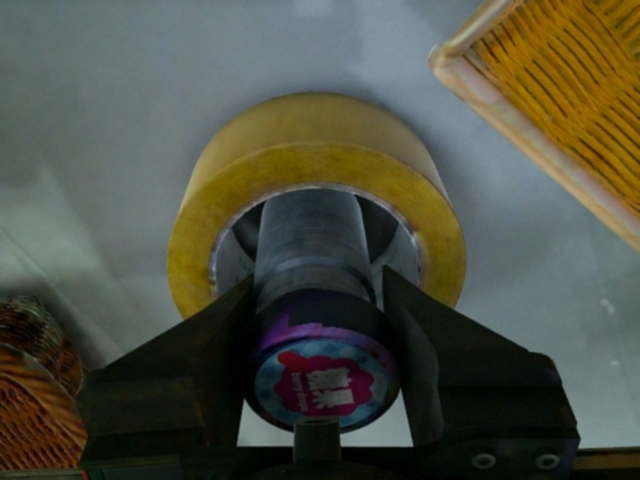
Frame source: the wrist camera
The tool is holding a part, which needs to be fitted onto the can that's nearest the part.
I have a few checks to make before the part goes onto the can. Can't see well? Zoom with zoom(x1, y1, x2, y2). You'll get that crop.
zoom(210, 230, 460, 480)
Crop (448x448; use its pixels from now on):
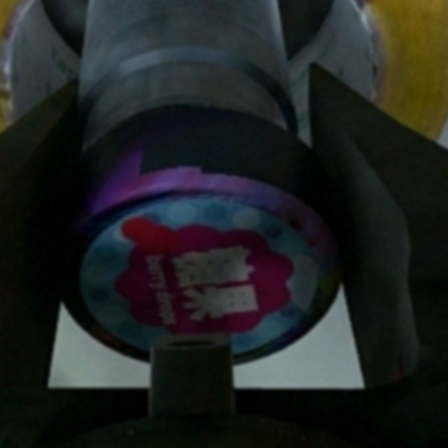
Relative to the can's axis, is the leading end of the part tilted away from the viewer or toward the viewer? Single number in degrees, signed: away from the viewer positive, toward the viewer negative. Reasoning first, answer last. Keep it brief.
If it were straight, the part would be seen about 43° from end-on
It's seen about 46° from end-on
Its tail end leans 46 - 43 = 3° away from the viewer, so its leading end points toward the viewer
So: -3
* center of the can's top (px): (186, 189)
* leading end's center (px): (197, 209)
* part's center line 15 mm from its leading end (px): (198, 273)
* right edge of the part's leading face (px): (333, 206)
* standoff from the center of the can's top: 5.4 mm
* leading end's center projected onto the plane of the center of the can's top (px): (196, 188)
